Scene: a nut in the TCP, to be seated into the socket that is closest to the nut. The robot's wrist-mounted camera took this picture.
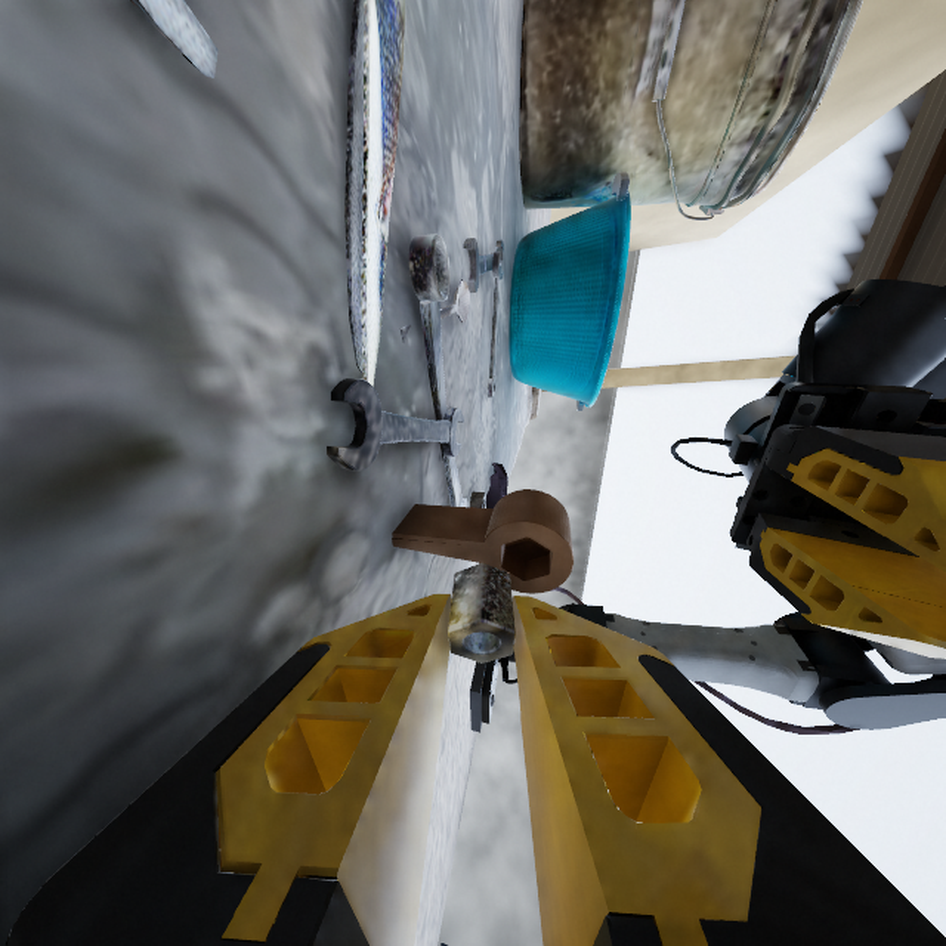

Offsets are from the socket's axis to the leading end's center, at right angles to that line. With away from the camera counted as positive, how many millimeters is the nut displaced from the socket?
-2.5 mm
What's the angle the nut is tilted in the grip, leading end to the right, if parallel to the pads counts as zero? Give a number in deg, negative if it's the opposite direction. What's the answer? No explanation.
-0.4
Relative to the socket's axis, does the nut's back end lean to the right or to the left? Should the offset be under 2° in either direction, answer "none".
Right
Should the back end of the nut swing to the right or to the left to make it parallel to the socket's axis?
Left
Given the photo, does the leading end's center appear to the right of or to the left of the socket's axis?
Left
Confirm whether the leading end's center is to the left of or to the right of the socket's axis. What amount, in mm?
Left, 13.1 mm
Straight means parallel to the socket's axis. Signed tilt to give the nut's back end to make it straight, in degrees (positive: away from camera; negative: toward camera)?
-4.9°
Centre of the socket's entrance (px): (525, 559)
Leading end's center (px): (482, 584)
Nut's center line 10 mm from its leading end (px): (481, 613)
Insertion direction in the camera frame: [0.22, -0.41, 0.88]
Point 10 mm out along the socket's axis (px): (524, 579)
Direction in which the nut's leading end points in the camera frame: [0.03, -0.51, 0.86]
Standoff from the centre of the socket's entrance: 18.7 mm
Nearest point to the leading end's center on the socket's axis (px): (522, 599)
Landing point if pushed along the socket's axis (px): (491, 547)
